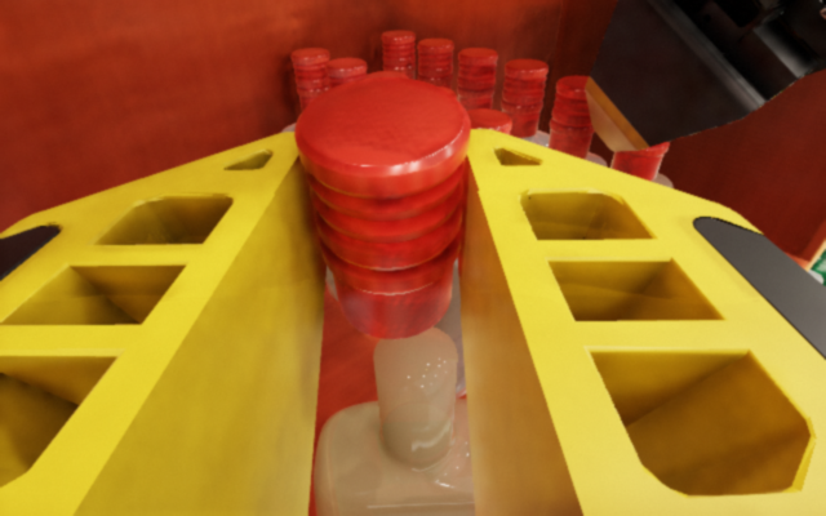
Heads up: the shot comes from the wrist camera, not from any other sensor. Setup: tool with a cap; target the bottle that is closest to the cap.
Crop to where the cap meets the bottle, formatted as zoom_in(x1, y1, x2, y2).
zoom_in(120, 0, 610, 490)
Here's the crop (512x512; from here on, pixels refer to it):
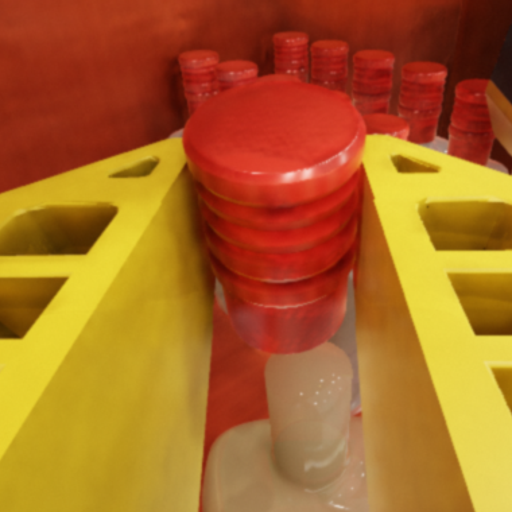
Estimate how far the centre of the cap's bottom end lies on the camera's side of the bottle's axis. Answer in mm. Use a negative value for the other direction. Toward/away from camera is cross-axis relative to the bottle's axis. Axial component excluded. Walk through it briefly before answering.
Bottom at (287, 305), bottle at (308, 370)
Gap along the axis ≈ 21.0 mm
Pushed straight on, it lands at (291, 381)
Its miss has a component of 10.3 px towards the camera
Scale that way ≈ 3.84 px/mm
Offset = 10.3 / 3.84 = 2.7 mm
Answer: +2.7
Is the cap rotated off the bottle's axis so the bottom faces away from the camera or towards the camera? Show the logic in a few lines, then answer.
Bottom at (287, 305)
30 mm back along its center line: (277, 165)
If it were straight, that would be at (277, 146)
The difference has a component of 16.3 px towards the camera
At about 3.2 px/mm, that's 16.3 / 3.2 = 5.1 mm
Its top leans asin(5.1 / 30) = 10° that way, so its bottom points away from the camera
Answer: Away
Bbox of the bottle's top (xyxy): [264, 338, 352, 407]
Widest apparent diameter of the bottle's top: 88 px
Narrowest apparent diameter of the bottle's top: 69 px
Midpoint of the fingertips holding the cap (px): (281, 165)
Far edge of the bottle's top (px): (306, 338)
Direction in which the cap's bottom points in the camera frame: [0.02, 0.67, 0.74]
